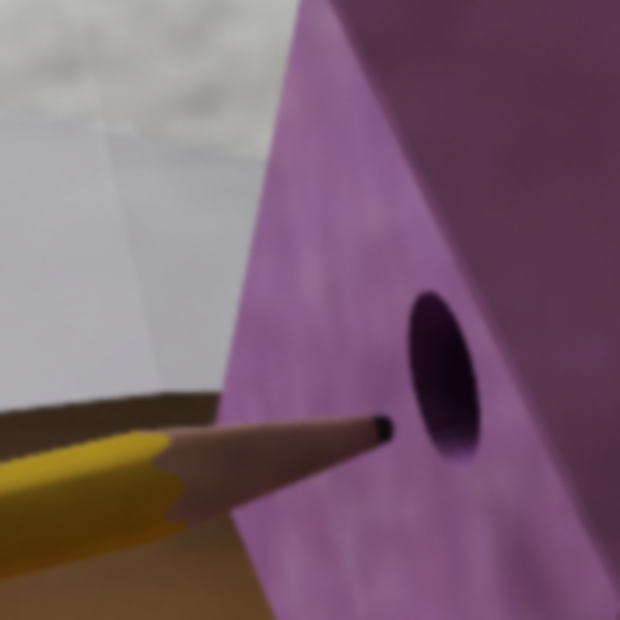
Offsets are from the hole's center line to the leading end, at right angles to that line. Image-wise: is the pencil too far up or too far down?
Too far down
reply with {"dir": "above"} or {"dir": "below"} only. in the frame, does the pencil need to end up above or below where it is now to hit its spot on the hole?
{"dir": "above"}
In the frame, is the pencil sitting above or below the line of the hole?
Below
